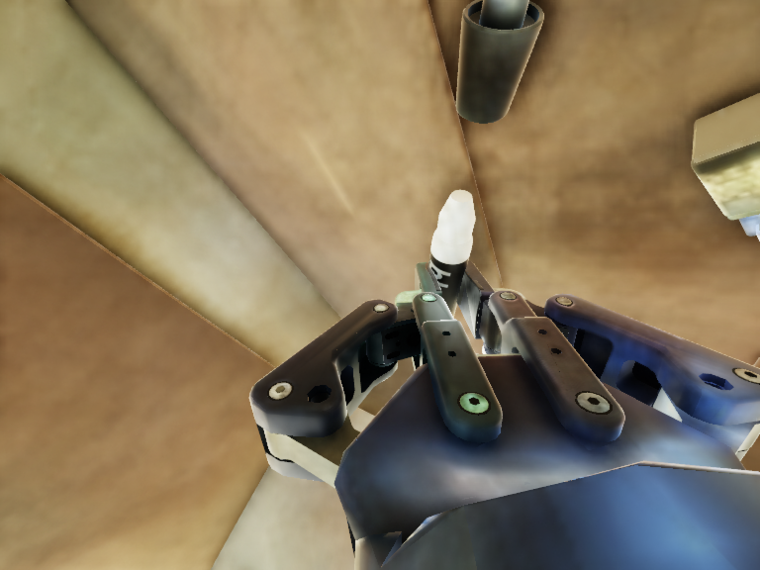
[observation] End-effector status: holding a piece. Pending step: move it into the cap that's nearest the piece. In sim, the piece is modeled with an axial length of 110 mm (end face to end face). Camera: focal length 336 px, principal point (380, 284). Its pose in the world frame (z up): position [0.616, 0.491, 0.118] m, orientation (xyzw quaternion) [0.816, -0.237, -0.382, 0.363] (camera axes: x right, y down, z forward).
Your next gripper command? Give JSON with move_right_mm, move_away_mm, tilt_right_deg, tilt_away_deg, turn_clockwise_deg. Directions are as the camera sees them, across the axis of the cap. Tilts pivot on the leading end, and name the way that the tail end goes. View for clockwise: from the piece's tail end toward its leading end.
{"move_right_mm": 0.0, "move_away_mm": 2.9, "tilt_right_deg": -1, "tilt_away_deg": 10, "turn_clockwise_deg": 0}

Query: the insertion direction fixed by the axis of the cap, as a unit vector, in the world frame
[0.72, 0.70, 0.01]

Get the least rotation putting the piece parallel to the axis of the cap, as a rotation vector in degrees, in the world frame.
[6, -7, -3]

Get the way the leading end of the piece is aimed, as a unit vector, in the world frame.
[0.67, 0.73, -0.15]
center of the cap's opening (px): (481, 107)
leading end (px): (461, 195)
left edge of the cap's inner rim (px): (457, 104)
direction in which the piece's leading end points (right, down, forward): [-0.01, -0.64, -0.77]
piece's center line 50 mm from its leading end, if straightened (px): (445, 268)
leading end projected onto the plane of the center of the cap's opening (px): (480, 113)
